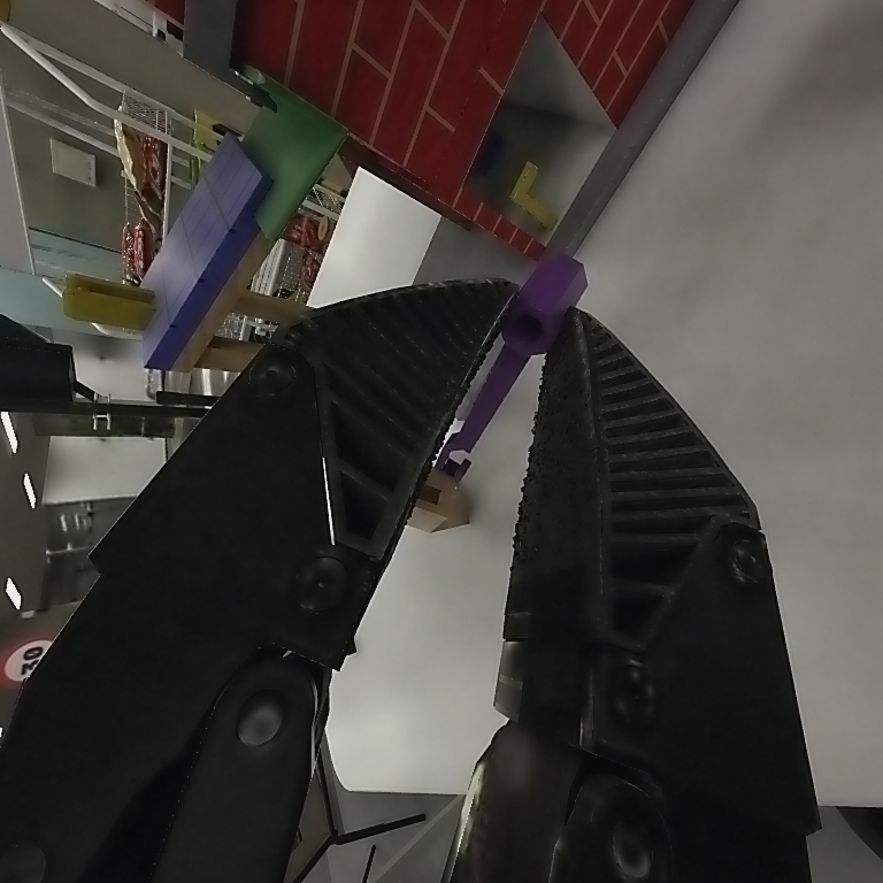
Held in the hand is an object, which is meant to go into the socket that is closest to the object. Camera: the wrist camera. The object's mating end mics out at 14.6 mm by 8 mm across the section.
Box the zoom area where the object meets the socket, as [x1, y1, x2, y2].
[390, 400, 510, 520]
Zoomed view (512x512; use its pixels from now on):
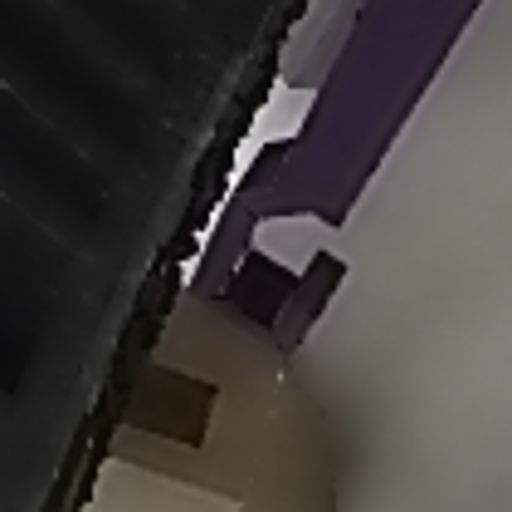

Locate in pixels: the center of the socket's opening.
(155, 398)

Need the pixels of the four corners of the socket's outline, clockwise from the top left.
(111, 347), (219, 386), (200, 449), (90, 410)

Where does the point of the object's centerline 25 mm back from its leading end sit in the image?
(307, 204)

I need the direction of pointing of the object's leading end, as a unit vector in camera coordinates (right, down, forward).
[-0.20, 0.46, 0.86]

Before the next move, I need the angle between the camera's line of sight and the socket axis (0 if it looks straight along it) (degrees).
18

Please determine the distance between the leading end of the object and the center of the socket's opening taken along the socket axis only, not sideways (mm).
34.9

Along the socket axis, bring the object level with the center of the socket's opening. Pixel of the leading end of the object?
(194, 381)

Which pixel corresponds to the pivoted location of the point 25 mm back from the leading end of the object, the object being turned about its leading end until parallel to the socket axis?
(310, 222)

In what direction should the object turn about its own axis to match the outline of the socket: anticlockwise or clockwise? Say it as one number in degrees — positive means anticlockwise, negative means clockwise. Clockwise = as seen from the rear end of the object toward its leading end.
15

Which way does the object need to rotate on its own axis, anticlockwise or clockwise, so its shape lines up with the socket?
Anticlockwise

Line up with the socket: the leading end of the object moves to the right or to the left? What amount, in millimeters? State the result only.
5.4 mm left

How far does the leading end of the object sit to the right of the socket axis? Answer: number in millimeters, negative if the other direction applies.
5.4

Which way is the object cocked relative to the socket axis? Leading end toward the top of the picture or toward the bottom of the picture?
Down

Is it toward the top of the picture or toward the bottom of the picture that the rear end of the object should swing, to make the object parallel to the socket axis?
Down

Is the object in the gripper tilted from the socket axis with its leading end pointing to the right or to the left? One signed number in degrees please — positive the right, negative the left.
1

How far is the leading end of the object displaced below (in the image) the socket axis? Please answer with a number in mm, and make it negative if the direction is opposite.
-2.7

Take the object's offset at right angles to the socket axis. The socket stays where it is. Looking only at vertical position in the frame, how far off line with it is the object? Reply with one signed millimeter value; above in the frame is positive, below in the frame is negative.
+2.7 mm
